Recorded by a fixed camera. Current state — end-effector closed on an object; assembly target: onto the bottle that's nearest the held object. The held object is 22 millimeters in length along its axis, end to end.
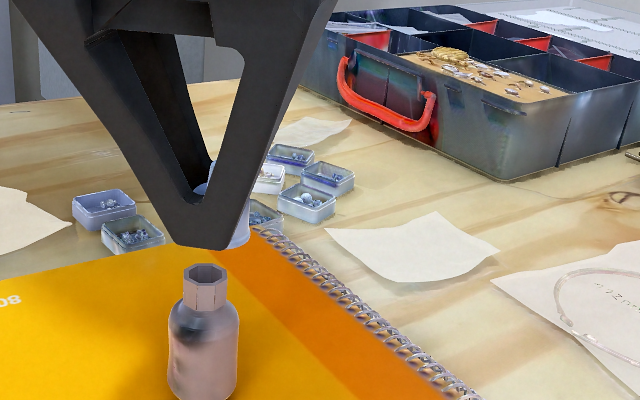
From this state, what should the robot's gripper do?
Move the object 3.1 mm left and 0.8 mm towards the camera. Then guide it straight on.
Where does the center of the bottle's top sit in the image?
x=205, y=274
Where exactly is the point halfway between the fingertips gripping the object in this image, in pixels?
x=207, y=230
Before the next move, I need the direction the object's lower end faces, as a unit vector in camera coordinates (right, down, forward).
[-0.10, 0.90, 0.43]
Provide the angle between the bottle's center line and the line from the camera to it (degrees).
59°
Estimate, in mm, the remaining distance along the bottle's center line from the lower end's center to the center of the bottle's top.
12.1 mm
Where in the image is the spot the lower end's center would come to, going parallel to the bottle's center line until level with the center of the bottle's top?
x=216, y=273
